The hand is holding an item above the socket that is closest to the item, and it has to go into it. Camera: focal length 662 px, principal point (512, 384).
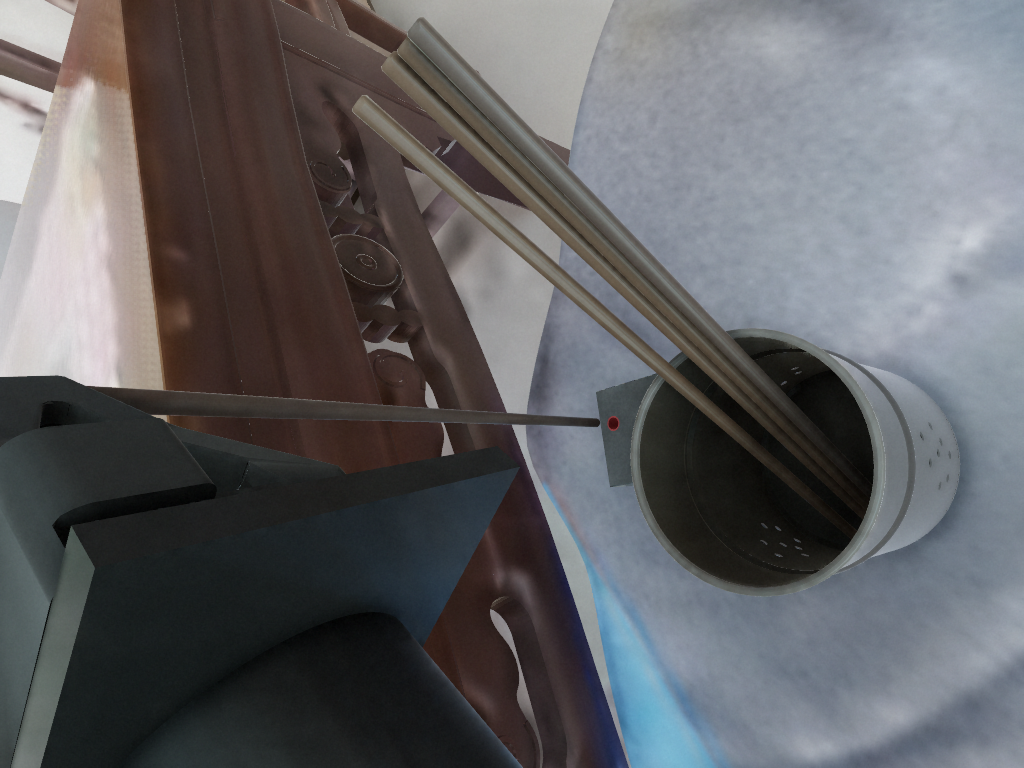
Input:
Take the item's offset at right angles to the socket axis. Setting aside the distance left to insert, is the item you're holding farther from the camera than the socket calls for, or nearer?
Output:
Farther

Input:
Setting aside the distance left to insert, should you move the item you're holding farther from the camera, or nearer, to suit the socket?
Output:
Nearer

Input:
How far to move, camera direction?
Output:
3 mm toward the camera.
